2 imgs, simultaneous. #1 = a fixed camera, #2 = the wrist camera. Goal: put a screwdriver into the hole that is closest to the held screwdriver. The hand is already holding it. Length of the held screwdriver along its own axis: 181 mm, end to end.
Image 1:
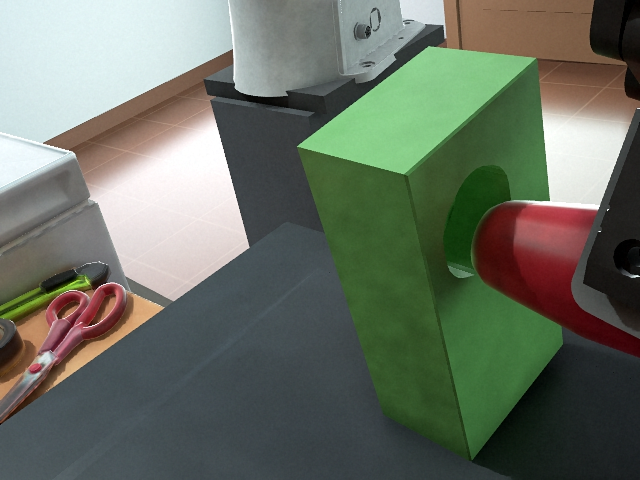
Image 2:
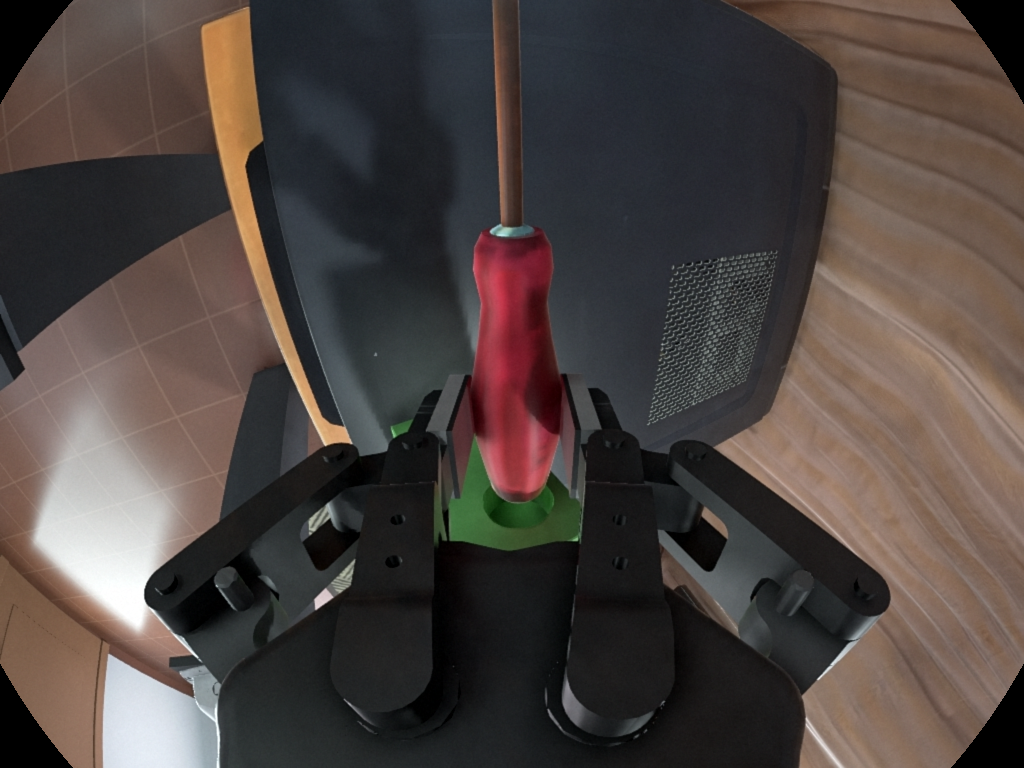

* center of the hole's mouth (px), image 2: (517, 500)
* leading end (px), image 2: (518, 489)
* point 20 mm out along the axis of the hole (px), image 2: (516, 464)
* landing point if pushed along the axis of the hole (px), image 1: (475, 235)
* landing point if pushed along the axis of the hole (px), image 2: (518, 493)
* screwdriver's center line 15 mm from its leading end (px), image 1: (543, 255)
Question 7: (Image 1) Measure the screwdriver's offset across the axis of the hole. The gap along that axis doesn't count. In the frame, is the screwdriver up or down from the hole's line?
It's down from the line in the frame.
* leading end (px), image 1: (486, 238)
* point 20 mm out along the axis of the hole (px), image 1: (555, 244)
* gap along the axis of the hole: 3 mm
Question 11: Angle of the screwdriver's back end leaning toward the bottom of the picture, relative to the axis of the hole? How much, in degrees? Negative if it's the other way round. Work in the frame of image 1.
-1
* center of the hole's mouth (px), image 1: (478, 222)
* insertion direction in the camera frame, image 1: [-0.70, -0.26, 0.66]
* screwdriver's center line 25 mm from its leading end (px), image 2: (517, 443)
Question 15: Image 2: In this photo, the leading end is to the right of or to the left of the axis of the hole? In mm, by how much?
0 mm
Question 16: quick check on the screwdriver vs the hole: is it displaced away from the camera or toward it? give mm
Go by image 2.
away from the camera, 3 mm
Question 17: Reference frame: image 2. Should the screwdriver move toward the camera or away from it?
toward
